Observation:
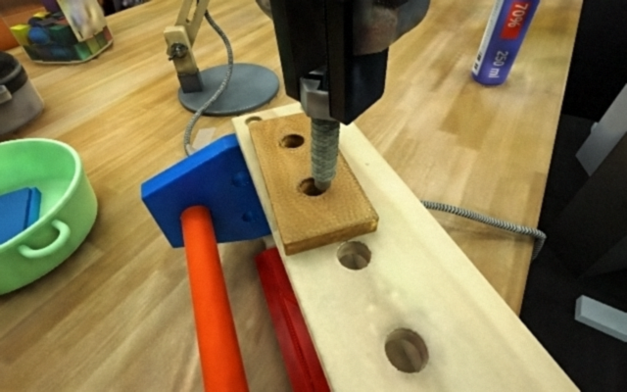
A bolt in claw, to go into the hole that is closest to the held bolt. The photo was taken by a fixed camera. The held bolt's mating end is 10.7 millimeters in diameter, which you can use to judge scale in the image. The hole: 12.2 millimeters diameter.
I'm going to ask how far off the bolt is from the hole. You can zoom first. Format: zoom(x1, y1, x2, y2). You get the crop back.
zoom(270, 110, 390, 230)
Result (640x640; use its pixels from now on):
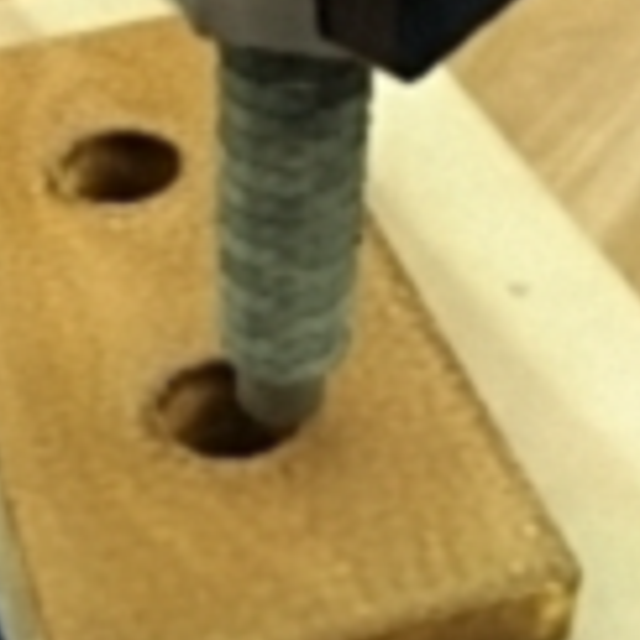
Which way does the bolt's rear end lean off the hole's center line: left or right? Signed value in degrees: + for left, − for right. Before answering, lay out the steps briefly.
Leading end at (281, 397)
30 mm back along its center line: (293, 111)
If it were straight, that would be at (275, 101)
The difference has a component of 17.3 px right
At about 14.03 px/mm, that's 17.3 / 14.03 = 1.2 mm
Its rear end leans asin(1.2 / 30) = 2° that way, so its leading end points left
So: -2
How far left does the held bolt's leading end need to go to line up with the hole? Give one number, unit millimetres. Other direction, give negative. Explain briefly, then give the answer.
Leading end at (281, 397), hole at (231, 405)
Gap along the axis ≈ 2.6 mm
Pushed straight in, it lands at (281, 418)
Its miss has a component of 49.8 px right
Scale that way ≈ 11.66 px/mm
Offset = 49.8 / 11.66 = 4.3 mm
So: 4.3
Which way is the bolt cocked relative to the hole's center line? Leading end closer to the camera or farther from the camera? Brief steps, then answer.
Leading end at (281, 397)
30 mm back along its center line: (293, 111)
If it were straight, that would be at (275, 101)
The difference has a component of 9.5 px closer to the camera
At about 8.18 px/mm, that's 9.5 / 8.18 = 1.2 mm
Its rear end leans asin(1.2 / 30) = 2° that way, so its leading end points farther from the camera
So: Farther
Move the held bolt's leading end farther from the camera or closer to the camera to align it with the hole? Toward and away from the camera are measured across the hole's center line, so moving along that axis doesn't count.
Farther
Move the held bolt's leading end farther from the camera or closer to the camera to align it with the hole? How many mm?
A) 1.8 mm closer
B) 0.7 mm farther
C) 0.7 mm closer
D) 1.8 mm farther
D
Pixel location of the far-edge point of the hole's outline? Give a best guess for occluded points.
(230, 357)
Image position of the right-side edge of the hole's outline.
(302, 403)
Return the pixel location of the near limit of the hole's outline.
(232, 457)
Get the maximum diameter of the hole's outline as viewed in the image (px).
141
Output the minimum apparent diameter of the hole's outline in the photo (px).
99
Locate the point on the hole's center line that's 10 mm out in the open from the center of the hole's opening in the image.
(227, 320)
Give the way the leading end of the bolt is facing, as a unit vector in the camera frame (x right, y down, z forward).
[-0.01, 0.66, 0.75]
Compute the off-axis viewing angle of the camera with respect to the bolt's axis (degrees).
43
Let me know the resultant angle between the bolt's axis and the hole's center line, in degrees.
3
